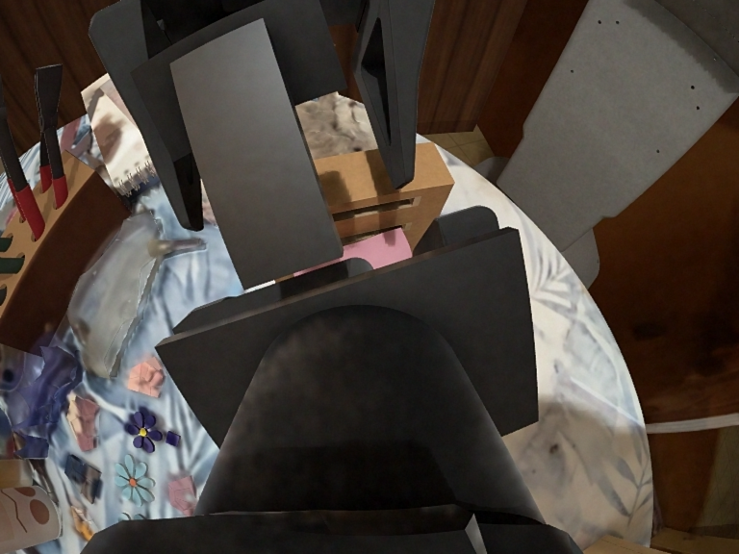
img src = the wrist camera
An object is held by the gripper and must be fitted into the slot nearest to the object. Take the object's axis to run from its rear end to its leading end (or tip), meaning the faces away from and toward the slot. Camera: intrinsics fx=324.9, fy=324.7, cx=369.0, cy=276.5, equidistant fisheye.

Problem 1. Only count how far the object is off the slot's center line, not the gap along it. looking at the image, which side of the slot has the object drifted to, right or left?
left
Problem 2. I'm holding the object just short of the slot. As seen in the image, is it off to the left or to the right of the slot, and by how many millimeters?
To the left, 1.7 mm
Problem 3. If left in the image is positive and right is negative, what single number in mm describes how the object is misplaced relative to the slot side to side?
+1.7 mm
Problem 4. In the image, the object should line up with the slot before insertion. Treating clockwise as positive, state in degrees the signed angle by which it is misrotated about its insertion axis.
-14°
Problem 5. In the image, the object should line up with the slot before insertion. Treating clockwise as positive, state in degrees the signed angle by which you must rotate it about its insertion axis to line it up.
+14°
